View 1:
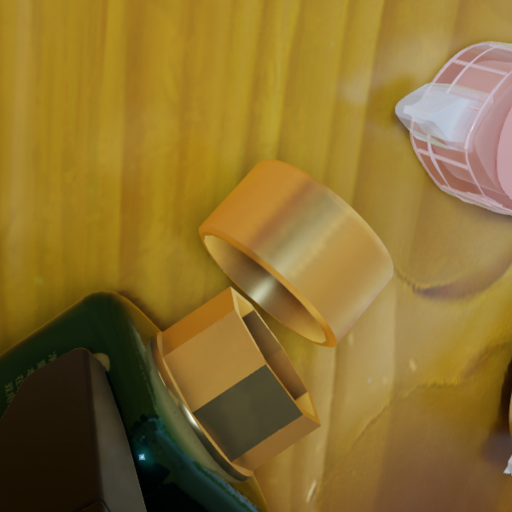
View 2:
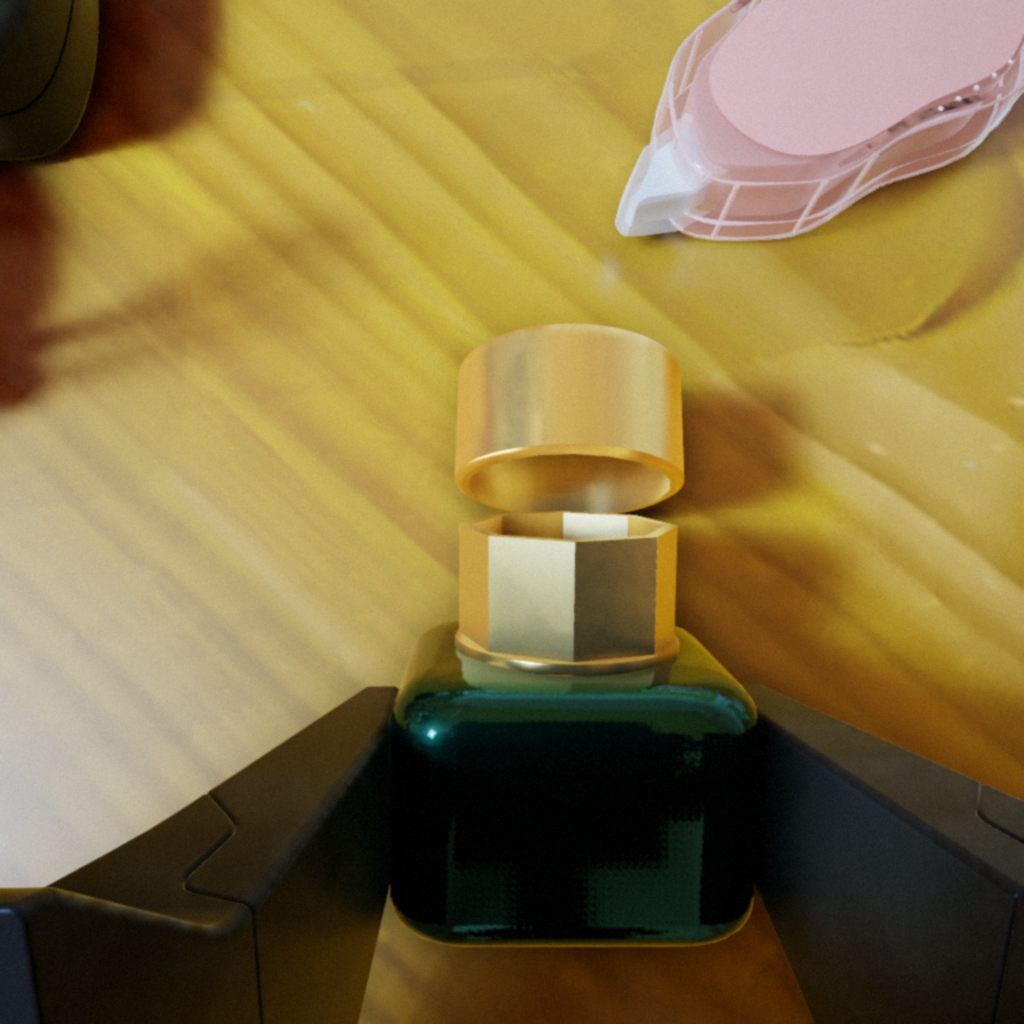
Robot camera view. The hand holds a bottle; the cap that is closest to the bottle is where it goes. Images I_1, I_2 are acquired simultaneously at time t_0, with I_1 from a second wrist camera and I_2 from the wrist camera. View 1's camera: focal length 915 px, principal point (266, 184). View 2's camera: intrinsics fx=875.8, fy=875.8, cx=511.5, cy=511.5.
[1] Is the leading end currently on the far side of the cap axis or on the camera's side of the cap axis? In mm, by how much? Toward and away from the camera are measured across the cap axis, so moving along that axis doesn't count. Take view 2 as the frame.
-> 12.6 mm to the camera's side
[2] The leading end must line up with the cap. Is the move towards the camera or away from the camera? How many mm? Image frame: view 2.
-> 12.6 mm away
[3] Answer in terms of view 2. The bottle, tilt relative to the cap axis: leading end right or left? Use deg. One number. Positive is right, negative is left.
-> 1
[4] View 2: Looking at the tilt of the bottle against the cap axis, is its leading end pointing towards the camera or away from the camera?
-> Towards
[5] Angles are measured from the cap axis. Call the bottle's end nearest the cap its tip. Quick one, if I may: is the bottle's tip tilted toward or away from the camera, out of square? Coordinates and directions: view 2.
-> Toward
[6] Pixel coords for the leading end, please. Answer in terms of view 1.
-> (277, 353)
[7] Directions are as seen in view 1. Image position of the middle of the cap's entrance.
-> (263, 289)
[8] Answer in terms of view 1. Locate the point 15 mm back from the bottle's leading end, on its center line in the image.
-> (198, 407)
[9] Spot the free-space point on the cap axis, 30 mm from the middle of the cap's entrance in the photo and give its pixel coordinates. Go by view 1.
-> (143, 429)
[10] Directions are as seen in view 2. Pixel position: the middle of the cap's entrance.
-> (568, 488)
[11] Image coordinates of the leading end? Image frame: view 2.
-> (568, 521)
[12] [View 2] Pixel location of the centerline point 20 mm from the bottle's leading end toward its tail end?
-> (564, 687)
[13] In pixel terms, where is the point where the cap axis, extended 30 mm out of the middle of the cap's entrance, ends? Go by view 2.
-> (567, 718)
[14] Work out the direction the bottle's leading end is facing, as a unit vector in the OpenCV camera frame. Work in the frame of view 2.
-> [0.02, -0.99, -0.10]
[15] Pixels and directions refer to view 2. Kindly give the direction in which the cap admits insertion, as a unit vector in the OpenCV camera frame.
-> [0.02, -0.96, 0.28]
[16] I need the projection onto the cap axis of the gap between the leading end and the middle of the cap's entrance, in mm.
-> 8.1
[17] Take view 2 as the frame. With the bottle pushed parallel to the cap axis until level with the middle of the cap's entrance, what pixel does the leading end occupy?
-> (568, 456)
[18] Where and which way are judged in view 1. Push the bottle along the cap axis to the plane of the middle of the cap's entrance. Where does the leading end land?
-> (310, 314)
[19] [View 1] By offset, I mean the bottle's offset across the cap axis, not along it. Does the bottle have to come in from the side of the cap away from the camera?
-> No
